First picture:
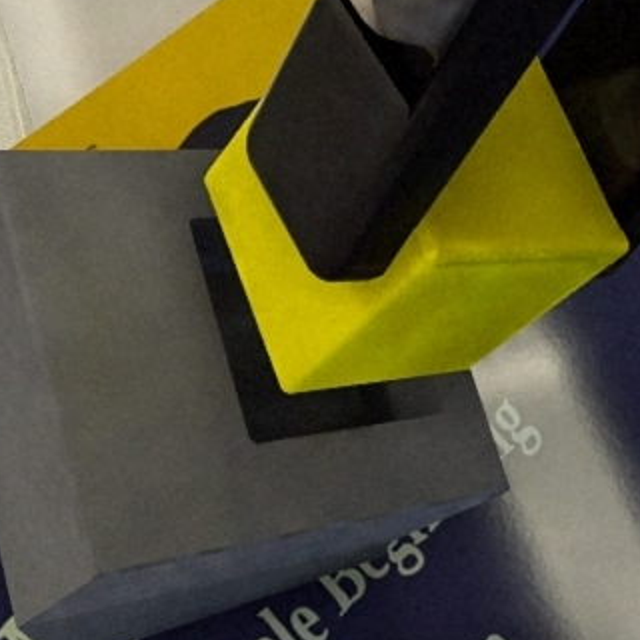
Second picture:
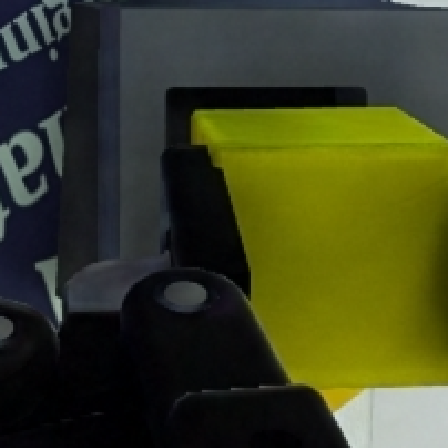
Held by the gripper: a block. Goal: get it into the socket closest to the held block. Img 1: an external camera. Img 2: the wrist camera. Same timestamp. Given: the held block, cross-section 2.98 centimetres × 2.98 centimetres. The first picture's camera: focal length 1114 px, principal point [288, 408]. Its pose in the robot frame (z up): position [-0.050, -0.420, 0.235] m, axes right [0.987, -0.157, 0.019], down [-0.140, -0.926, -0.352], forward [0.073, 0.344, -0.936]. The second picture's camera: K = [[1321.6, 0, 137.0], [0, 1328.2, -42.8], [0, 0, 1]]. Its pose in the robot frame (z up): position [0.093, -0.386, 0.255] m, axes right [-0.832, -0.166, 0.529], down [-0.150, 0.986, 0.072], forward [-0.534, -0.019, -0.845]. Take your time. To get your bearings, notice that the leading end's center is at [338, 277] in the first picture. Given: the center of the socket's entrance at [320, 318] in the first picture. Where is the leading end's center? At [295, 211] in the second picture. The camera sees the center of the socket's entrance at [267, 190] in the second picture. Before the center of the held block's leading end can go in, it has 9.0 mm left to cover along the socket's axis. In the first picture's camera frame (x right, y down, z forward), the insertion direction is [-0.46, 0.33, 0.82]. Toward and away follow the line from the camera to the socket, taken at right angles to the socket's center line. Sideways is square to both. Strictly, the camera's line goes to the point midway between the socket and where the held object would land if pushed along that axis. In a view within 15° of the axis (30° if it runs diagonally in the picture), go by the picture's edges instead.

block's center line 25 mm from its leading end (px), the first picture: [458, 158]
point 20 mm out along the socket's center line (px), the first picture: [403, 251]
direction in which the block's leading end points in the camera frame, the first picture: [-0.48, 0.42, 0.77]
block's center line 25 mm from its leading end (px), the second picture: [330, 258]
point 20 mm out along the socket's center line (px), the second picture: [299, 209]
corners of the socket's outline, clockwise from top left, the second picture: [165, 87], [367, 86], [368, 293], [165, 297]
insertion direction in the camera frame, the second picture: [-0.12, 0.05, 0.99]
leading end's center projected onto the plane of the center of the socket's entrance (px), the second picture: [280, 203]
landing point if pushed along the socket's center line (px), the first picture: [304, 307]
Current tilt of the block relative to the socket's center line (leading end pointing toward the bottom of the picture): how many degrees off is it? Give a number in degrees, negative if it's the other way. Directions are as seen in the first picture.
3
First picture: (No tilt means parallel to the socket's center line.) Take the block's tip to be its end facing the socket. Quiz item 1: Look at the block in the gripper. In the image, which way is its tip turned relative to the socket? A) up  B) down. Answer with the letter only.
B
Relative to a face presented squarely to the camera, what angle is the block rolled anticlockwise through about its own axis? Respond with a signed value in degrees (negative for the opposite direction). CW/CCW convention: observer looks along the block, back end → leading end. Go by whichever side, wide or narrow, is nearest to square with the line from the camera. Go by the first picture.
-31
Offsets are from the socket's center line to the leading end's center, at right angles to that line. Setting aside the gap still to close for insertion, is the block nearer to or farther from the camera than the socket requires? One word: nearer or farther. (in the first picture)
nearer
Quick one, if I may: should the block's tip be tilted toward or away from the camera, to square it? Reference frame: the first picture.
Away
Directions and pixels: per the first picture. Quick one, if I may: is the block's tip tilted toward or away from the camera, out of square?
Toward
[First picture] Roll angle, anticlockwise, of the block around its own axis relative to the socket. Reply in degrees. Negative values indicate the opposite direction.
1
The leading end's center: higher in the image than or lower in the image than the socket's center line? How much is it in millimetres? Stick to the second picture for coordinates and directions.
lower, 1.9 mm
